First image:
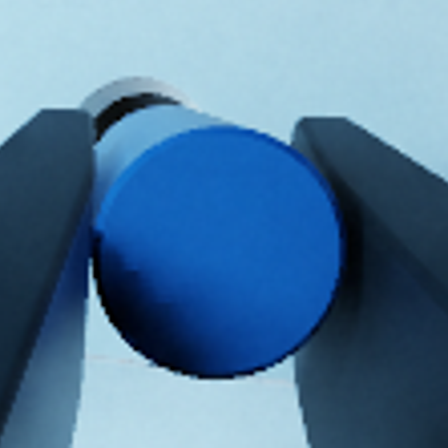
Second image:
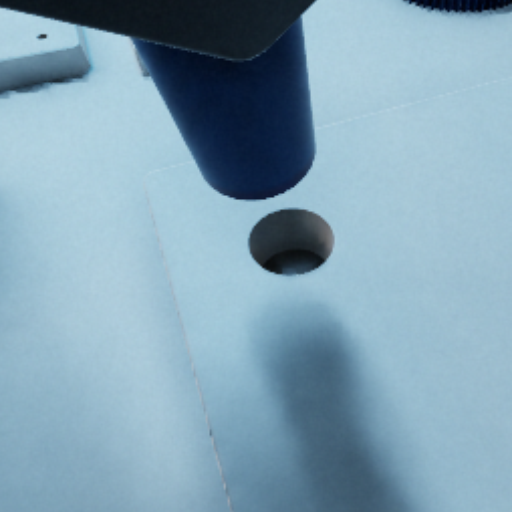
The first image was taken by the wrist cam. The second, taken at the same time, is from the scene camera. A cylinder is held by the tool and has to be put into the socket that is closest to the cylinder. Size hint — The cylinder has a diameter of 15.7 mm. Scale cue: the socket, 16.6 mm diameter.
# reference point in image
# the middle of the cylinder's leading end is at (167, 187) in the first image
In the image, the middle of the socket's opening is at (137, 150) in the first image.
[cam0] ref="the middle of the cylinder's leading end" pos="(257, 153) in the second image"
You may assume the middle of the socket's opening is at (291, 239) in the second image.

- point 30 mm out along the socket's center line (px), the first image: (111, 121)
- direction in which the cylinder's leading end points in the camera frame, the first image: [0.06, 0.08, 1.00]
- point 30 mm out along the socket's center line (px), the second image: (278, 102)
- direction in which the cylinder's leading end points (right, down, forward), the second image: [0.05, 0.39, 0.92]
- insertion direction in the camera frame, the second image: [-0.01, 0.55, 0.83]
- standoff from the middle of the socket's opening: 27.4 mm
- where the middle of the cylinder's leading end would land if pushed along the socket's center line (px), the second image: (276, 270)
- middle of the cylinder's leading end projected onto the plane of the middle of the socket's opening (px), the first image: (181, 202)
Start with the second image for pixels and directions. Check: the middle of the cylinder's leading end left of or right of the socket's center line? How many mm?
3.7 mm left
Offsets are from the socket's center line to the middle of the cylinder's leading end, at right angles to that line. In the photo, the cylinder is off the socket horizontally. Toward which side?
The left side
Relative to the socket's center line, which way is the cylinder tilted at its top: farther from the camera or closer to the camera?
closer
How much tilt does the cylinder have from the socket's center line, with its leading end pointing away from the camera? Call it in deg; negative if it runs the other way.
9.9
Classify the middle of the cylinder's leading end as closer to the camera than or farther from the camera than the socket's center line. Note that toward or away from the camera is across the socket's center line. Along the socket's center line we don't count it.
closer
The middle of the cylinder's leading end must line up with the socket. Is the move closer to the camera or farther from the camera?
farther
